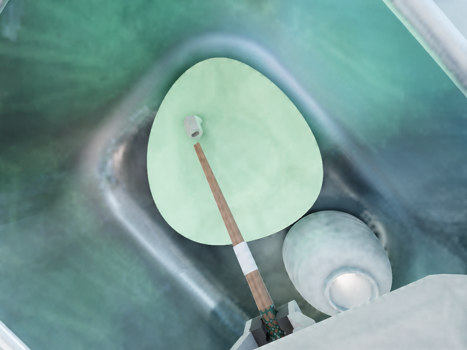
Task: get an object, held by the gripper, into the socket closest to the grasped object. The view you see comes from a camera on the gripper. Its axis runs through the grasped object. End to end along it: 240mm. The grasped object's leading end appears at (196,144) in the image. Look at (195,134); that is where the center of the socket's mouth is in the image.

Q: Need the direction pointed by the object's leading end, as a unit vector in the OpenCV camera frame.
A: [-0.39, -0.79, 0.47]

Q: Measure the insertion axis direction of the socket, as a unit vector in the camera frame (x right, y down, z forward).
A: [-0.33, -0.81, 0.48]

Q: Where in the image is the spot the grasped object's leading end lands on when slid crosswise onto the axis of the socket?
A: (199,145)

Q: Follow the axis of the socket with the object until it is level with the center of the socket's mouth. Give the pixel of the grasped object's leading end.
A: (192,132)

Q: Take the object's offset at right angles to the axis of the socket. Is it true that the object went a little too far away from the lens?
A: No

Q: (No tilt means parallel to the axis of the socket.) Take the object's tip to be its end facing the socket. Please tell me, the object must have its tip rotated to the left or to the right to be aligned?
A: To the right.
